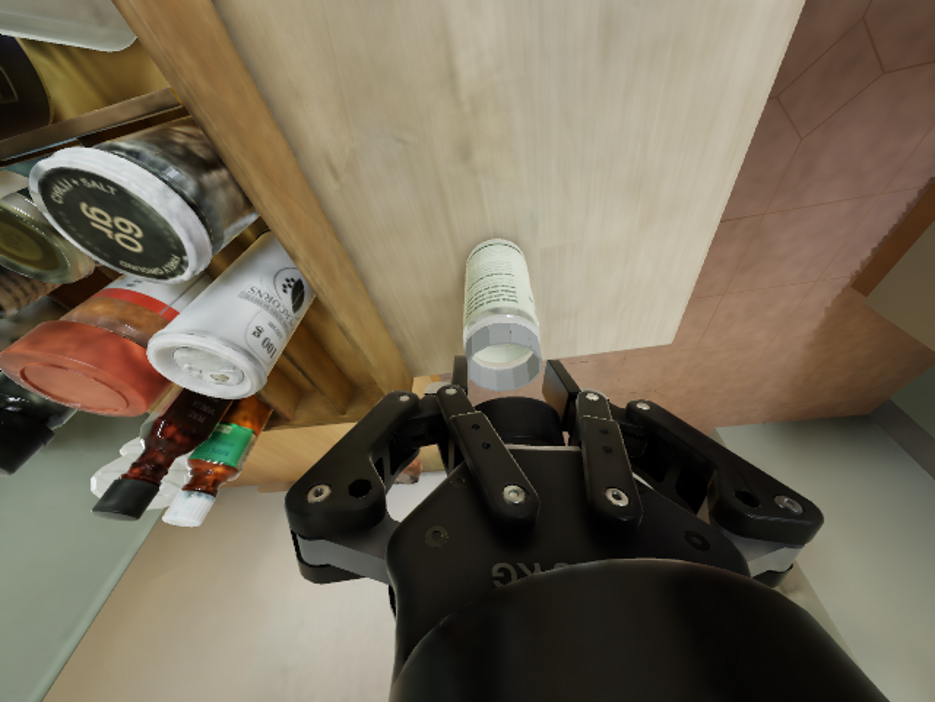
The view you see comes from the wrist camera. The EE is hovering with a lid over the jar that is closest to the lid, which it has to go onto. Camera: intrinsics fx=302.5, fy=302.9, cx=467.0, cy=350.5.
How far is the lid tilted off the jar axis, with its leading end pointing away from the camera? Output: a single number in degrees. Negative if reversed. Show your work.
Leading end at [509, 424]
10 mm back along its center line: [511, 443]
If it were straight, that would be at [511, 443]
The difference has a component of 0.1 px away from the camera
At about 0.97 px/mm, that's 0.1 / 0.97 = 0.1 mm
Its back end leans asin(0.1 / 10) = 1° that way, so its leading end points towards the camera
Answer: -1
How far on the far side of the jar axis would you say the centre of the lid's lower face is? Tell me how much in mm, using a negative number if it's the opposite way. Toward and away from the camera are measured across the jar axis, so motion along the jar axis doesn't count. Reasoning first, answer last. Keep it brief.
Leading end at [509, 424], jar at [503, 368]
Gap along the axis ≈ 31.5 mm
Pushed straight on, it lands at [504, 374]
Its miss has a component of 6.0 px away from the camera
Scale that way ≈ 1.13 px/mm
Offset = 6.0 / 1.13 = 5.3 mm
Answer: 5.3
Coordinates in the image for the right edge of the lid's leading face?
[559, 420]
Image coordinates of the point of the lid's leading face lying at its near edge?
[506, 396]
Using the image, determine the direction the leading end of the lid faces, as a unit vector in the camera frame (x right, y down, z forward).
[0.00, -0.73, 0.68]
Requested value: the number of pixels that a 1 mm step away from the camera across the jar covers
1.2
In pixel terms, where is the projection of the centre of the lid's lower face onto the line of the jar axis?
[508, 418]
